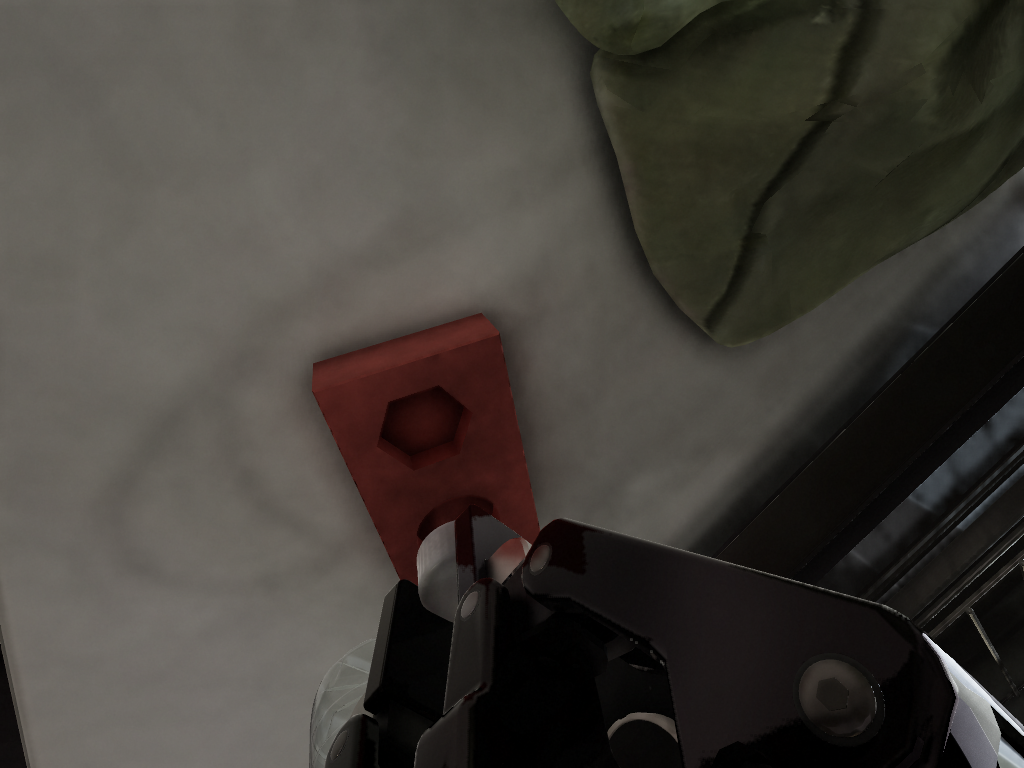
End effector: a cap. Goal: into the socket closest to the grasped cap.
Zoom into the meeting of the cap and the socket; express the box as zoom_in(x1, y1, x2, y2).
zoom_in(380, 440, 550, 610)
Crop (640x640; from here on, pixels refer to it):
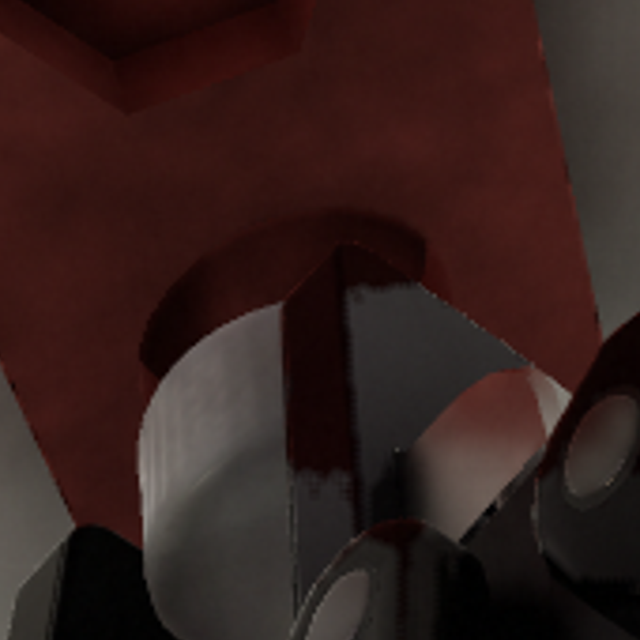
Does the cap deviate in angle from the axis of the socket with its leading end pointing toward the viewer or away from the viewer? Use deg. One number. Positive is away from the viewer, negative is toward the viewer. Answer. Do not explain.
7
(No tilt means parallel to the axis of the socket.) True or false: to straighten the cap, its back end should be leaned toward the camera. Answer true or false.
false
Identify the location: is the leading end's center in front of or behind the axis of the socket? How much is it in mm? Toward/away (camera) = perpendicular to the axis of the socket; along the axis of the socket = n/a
in front, 5.1 mm
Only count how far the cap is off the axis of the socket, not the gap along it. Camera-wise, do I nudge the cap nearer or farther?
farther
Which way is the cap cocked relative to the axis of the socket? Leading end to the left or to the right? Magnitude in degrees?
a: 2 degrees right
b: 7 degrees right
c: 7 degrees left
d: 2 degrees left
b
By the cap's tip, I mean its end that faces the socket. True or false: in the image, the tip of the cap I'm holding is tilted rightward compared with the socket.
True
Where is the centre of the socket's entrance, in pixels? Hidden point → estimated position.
[299, 339]
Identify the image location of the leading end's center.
[311, 439]
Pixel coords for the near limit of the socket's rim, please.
[260, 222]
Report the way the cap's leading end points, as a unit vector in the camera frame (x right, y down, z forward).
[-0.20, -0.36, 0.91]
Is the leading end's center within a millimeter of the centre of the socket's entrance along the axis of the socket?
no
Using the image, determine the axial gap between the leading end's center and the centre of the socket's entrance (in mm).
15.5 mm
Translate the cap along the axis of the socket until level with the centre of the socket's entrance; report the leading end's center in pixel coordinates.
[266, 308]
